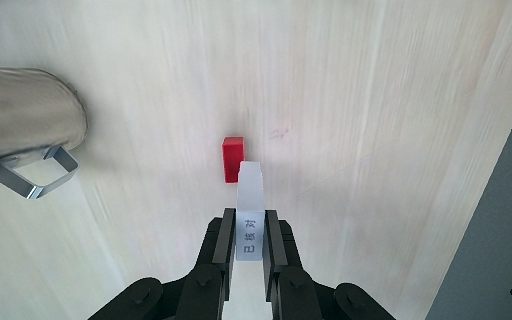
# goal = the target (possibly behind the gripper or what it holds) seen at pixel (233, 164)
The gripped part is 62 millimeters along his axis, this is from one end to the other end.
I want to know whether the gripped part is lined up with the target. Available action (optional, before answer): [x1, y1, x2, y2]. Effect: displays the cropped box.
[140, 100, 310, 270]
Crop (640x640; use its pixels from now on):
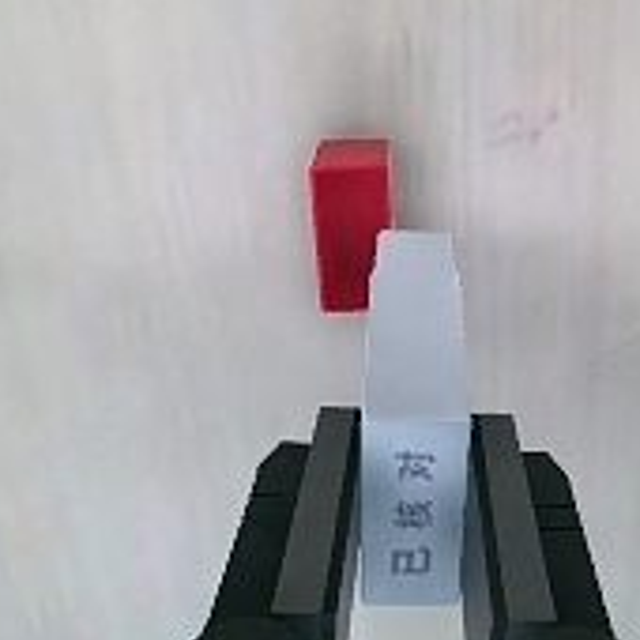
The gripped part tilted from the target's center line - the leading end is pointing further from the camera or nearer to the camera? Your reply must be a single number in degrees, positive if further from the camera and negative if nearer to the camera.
0
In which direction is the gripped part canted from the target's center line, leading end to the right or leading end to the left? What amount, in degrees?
1° right
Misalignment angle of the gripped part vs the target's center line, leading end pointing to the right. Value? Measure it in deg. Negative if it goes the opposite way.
1
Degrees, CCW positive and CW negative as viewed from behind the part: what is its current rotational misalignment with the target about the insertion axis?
-3°
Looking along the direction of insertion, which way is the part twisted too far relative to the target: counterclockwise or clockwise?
clockwise
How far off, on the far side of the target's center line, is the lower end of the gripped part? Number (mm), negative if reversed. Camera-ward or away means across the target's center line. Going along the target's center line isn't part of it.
7
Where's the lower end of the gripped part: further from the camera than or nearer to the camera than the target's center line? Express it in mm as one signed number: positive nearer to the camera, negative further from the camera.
-7
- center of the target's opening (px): (353, 241)
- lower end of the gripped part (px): (412, 304)
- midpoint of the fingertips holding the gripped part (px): (413, 492)
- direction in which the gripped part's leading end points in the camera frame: [-0.03, -0.39, 0.92]
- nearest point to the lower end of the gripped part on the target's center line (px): (348, 270)
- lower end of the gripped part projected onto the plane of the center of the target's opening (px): (411, 273)
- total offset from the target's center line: 16 mm
